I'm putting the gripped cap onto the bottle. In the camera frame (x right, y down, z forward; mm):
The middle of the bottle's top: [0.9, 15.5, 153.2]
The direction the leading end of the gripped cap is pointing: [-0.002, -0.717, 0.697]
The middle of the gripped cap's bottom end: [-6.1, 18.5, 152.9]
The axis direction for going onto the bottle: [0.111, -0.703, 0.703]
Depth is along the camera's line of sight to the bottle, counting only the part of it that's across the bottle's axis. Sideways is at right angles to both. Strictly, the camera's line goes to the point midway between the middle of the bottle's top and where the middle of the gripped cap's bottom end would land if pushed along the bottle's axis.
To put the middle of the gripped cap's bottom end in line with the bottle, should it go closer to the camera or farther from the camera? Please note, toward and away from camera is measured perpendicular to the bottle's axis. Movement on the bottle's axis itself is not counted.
Closer

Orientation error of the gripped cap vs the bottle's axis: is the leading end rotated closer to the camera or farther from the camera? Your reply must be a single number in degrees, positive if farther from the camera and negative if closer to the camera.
-0.1

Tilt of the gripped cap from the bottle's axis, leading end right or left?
Left

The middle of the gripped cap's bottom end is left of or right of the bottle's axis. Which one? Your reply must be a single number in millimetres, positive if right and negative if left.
-6.4
